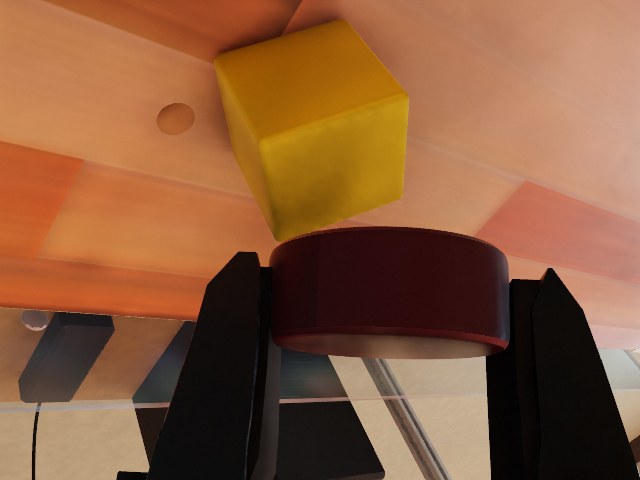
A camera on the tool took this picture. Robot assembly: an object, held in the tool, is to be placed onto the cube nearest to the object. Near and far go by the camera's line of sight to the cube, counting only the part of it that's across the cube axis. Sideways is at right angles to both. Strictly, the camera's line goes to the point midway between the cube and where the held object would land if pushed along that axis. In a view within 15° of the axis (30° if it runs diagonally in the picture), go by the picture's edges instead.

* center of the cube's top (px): (340, 175)
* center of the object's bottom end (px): (386, 256)
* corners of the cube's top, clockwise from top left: (260, 142), (411, 94), (403, 200), (277, 246)
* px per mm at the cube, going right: 5.1
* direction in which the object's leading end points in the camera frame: [0.04, -0.96, 0.26]
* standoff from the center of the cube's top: 20.0 mm
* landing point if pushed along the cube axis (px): (341, 184)
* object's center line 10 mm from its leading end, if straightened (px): (413, 298)

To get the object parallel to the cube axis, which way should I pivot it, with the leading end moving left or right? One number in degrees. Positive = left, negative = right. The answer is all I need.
32.1

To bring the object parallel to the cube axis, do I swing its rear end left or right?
right

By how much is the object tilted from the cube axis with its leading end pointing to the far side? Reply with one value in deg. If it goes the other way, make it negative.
-15.8

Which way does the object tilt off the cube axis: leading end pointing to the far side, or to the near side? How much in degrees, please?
15.8° to the near side

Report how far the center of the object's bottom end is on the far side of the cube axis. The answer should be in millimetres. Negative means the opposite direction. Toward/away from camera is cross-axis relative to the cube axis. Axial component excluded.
2.5

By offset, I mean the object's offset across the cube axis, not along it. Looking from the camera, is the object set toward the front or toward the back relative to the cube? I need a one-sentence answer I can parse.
It is set toward the back.
